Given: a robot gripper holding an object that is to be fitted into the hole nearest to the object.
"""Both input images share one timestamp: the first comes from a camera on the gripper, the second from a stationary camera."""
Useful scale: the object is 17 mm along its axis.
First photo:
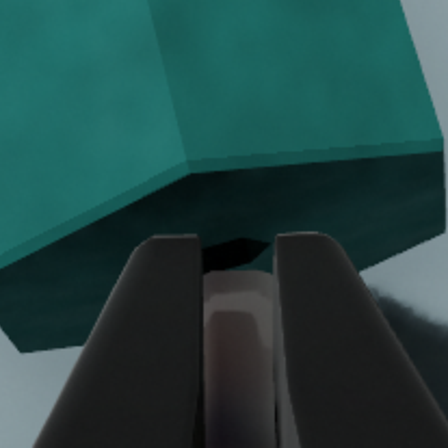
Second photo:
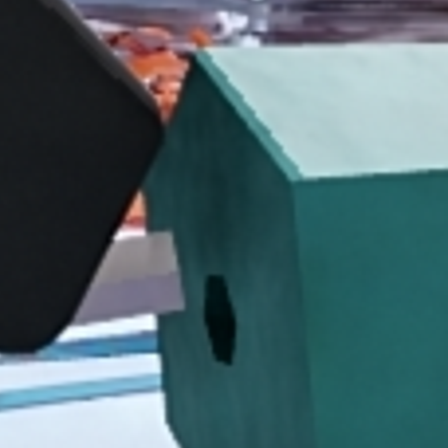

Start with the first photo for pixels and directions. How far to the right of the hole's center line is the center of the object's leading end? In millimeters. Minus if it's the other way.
0.6
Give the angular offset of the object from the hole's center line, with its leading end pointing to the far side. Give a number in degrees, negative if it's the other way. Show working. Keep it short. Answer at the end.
If it were straight, the object would be seen about 74° from end-on
It's seen about 79° from end-on
Its back end leans 79 - 74 = 5° to the far side, so its leading end points to the near side
Answer: -5
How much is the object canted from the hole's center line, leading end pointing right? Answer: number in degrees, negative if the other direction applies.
14
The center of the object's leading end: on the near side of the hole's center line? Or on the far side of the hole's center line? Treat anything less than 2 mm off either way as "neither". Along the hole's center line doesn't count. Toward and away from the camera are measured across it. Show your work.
The first photo: leading end at (238, 278), hole at (221, 257)
The second photo: leading end at (177, 269), hole at (219, 319)
Let g be the gap along the axis, d the offset away from the first photo's camera, and s the offset to the right in the first photo
s ≈ 0.6 mm
In the first photo it looks 1.3 mm out along the axis: 0.96 g + 0.29 d = 1.3
In the second photo it looks -3.1 mm across the axis (down is positive): 0.99 d + 0.13 s = -3.1
Solving: g = 2.3 mm, d = -3.2 mm
Answer: Near side
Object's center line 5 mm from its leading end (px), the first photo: (238, 373)
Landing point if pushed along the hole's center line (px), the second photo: (218, 265)
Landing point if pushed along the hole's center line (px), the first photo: (227, 237)
